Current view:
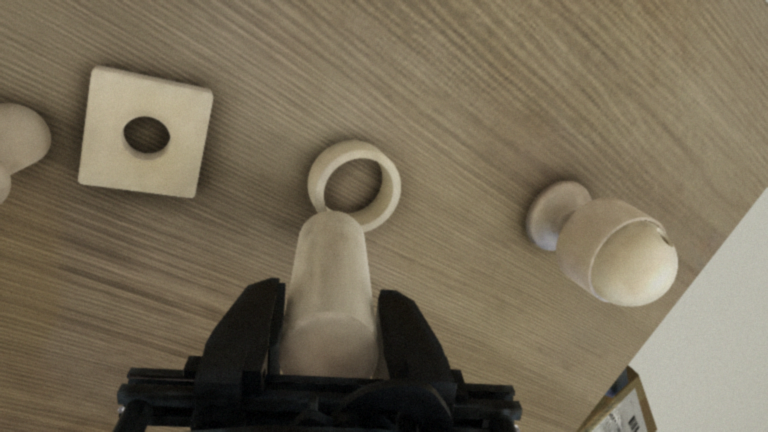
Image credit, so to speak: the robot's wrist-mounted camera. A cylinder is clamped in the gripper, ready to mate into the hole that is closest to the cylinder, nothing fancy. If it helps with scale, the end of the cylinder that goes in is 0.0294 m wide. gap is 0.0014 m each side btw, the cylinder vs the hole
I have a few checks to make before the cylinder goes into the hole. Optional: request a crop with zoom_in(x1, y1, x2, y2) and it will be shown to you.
zoom_in(250, 90, 540, 380)
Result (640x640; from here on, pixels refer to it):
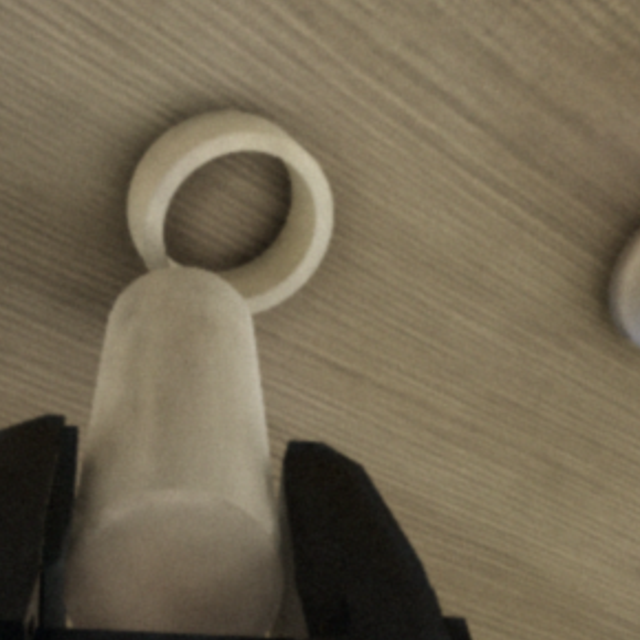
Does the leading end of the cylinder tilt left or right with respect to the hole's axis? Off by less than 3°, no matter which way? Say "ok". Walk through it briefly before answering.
Leading end at [180, 333]
50 mm back along its center line: [178, 448]
If it were straight, that would be at [255, 463]
The difference has a component of 75.3 px left
At about 5.96 px/mm, that's 75.3 / 5.96 = 12.6 mm
Its rear end leans asin(12.6 / 50) = 15° that way, so its leading end points right
=> Right
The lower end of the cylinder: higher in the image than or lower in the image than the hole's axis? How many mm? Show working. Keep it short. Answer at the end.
Leading end at [180, 333], hole at [241, 227]
Gap along the axis ≈ 8.5 mm
Pushed straight in, it lands at [170, 315]
Its miss has a component of 77.7 px down in the image
Scale that way ≈ 4.41 px/mm
Offset = 77.7 / 4.41 = 17.6 mm
=> Lower, 17.6 mm
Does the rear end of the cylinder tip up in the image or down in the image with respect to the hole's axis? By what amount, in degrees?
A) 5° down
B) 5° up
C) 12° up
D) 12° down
B
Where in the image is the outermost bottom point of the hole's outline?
[242, 300]
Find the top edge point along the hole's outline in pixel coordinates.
[239, 151]
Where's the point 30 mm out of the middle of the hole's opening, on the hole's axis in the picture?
[289, 285]
